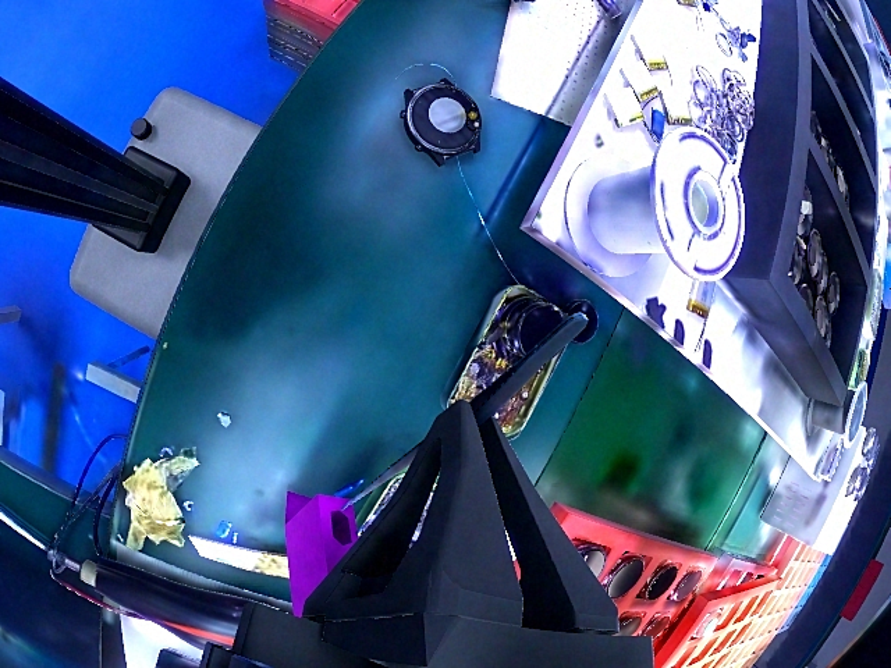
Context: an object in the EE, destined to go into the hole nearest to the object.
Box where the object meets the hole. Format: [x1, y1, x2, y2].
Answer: [290, 460, 430, 600]
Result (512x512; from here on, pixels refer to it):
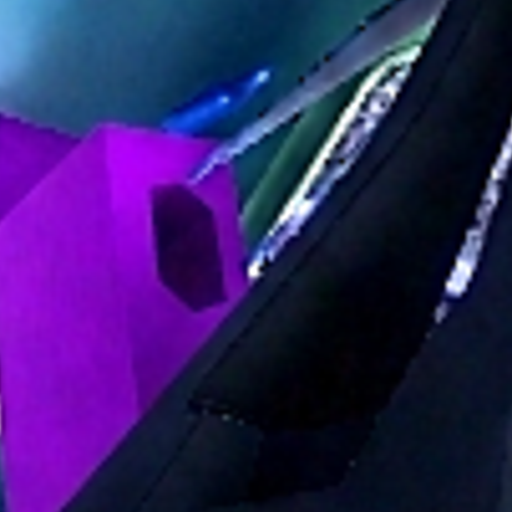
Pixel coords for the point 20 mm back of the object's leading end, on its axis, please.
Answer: (290, 163)
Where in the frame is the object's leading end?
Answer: (215, 223)
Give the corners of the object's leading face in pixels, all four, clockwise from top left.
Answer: (184, 179), (190, 176), (247, 268), (241, 271)
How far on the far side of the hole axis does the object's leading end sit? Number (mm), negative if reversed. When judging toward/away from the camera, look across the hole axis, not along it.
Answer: 1.8
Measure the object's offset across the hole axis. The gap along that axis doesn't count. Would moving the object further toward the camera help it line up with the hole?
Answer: Yes
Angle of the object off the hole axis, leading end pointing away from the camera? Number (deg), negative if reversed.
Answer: 2
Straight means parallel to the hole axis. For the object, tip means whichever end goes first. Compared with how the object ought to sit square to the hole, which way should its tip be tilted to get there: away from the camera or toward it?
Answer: Toward it
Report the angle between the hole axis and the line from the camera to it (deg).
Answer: 36
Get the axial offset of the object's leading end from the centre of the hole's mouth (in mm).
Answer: 5.6
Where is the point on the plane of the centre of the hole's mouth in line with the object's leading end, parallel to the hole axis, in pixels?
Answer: (195, 239)
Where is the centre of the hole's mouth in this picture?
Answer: (187, 246)
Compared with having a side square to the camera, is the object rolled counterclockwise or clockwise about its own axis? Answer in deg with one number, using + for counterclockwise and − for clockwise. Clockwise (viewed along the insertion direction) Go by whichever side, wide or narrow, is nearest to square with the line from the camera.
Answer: -10
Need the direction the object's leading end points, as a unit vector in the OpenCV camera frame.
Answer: [-0.60, 0.66, 0.45]
